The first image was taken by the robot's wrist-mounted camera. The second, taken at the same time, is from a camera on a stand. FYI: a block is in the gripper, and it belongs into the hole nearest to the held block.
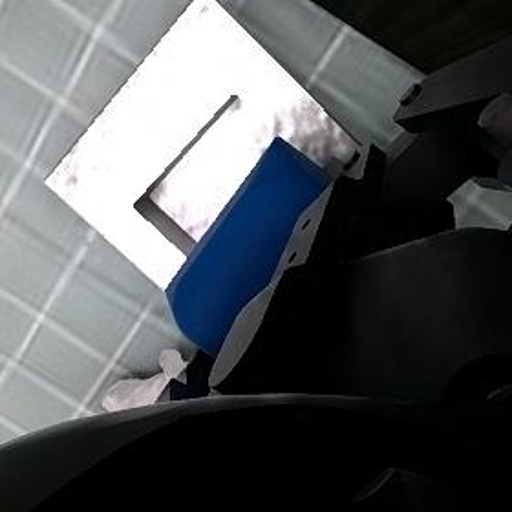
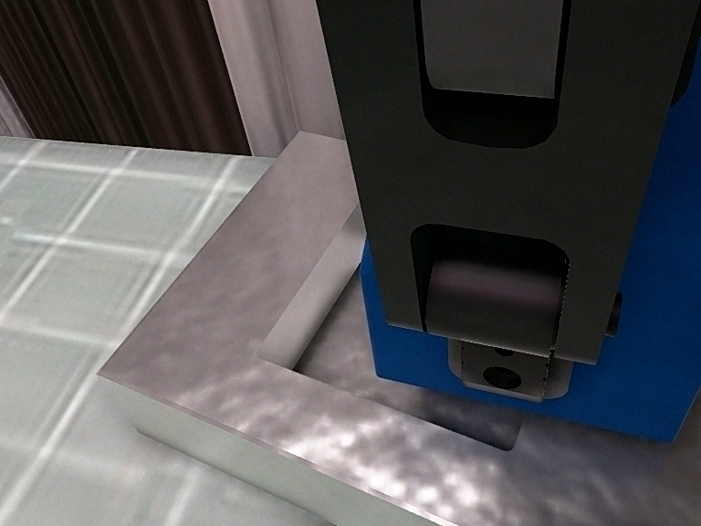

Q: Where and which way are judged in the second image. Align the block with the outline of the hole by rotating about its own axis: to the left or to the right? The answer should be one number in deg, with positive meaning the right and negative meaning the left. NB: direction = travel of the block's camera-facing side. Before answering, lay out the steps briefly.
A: Across its leading end, its midline runs from (410, 274) to (678, 321)
Matched to the hole, that would run from (416, 262) to (676, 336)
So it's rolled about 8° to the right
So: -8
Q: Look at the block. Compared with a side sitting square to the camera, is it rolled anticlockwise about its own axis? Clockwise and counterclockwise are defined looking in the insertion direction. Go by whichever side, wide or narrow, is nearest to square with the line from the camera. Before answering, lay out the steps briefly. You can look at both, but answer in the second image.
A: Across its leading end, its midline runs from (410, 274) to (678, 321)
Square to the camera, that would run from (409, 279) to (678, 316)
So it's rolled about 3° clockwise
So: no
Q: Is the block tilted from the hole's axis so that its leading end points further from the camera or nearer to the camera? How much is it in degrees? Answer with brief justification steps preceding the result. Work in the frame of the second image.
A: Leading end at (536, 296)
10 mm back along its center line: (540, 269)
If it were straight, that would be at (540, 269)
The difference has a component of 0.1 px further from the camera
At about 3.22 px/mm, that's 0.1 / 3.22 = 0.0 mm
Its back end leans asin(0.0 / 10) = 0° that way
So: 0 degrees
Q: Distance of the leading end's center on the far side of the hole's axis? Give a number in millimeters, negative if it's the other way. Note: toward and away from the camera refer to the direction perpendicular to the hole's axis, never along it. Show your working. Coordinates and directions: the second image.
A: The second image: leading end at (536, 296), hole at (426, 297)
The first image: leading end at (292, 243), hole at (237, 206)
Let g be the gap along the axis, d the offset away from the second image's camera, and s the offset to the right in the second image
s ≈ 27.2 mm
In the second image it looks -1.0 mm out along the axis: 0.63 g + 0.77 d - 0.1 s = -1.0
In the first image it looks 3.1 mm out along the axis: 0.24 g - 0.97 d - 0.02 s = 3.1
Solving: g = 5.6 mm, d = -2.4 mm
So: -2.4
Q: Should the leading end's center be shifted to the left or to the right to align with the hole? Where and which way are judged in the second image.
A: left
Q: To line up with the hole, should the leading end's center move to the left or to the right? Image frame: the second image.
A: left
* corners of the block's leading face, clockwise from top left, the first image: (277, 134), (404, 229), (306, 341), (187, 256)
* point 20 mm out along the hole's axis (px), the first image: (231, 217)
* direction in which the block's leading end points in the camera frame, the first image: [0.09, -0.21, 0.97]
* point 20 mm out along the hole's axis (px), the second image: (423, 244)
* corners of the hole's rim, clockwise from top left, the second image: (367, 189), (587, 243), (511, 453), (253, 356)
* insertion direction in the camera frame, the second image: [0.12, 0.67, 0.73]
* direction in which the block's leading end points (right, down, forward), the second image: [0.12, 0.67, 0.73]
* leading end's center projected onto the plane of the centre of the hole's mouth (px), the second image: (534, 310)
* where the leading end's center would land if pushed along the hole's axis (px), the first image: (292, 239)
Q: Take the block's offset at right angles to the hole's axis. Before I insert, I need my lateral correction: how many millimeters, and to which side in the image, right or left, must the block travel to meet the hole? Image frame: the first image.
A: 25.4 mm, left
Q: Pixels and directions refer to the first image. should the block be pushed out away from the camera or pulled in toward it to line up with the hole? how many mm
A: pulled in toward the camera, 10.2 mm
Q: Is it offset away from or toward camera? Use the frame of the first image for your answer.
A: Away
